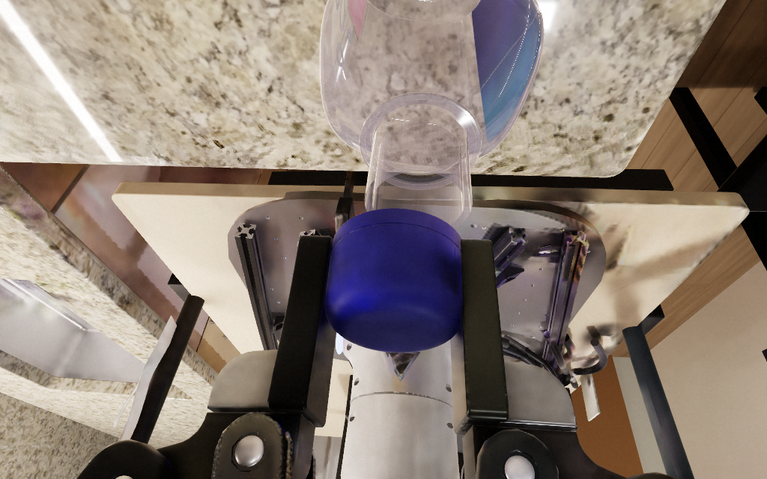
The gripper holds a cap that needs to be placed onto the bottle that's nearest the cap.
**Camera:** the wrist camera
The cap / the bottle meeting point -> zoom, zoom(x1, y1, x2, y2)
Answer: zoom(220, 90, 520, 390)
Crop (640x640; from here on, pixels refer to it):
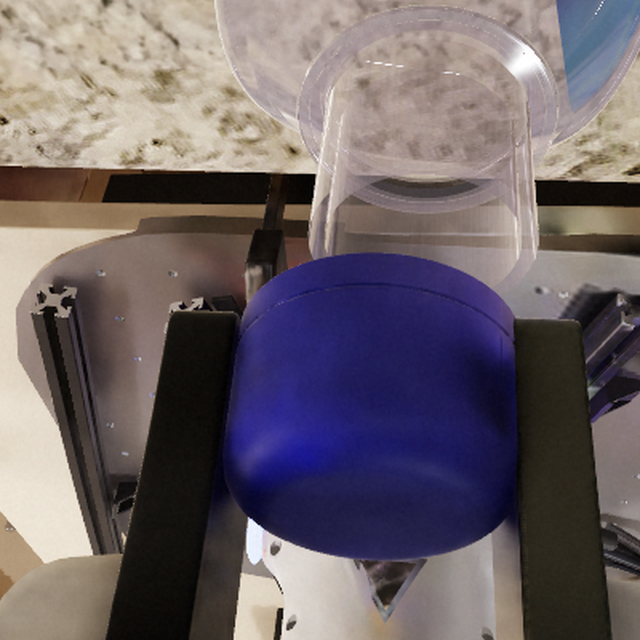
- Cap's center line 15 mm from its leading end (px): [372, 464]
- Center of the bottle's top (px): [422, 246]
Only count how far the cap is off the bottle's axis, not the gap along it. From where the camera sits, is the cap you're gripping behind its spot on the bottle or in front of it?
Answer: Behind
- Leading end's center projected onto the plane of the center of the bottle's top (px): [383, 279]
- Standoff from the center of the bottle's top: 9 mm
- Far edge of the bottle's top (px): [416, 315]
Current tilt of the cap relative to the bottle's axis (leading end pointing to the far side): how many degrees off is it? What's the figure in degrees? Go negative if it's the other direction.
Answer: 0.1
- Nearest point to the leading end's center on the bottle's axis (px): [419, 310]
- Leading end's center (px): [379, 342]
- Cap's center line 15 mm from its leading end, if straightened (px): [371, 464]
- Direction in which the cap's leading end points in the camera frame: [0.07, -0.80, 0.60]
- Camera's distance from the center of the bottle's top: 9.6 cm
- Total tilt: 0.4 deg
